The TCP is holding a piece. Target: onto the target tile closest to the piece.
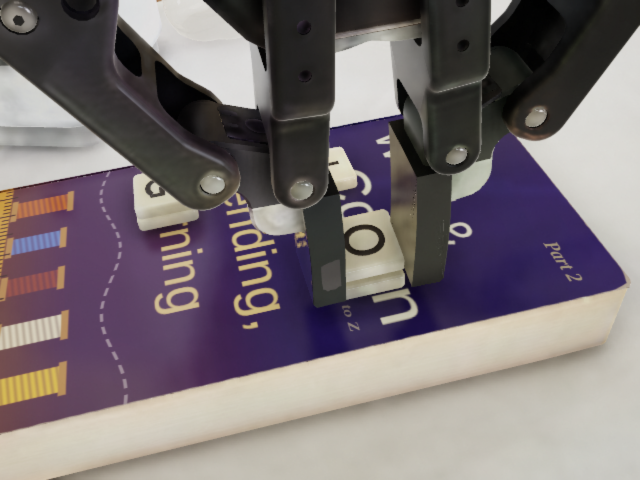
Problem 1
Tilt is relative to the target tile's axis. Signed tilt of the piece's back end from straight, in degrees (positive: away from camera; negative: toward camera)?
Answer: -9.5°
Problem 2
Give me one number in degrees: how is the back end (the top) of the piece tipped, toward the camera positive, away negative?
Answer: +9.5°
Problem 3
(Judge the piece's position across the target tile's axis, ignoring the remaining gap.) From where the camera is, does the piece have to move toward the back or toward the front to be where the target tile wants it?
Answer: back
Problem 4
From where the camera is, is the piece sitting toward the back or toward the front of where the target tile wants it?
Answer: front
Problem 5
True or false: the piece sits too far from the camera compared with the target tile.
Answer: False
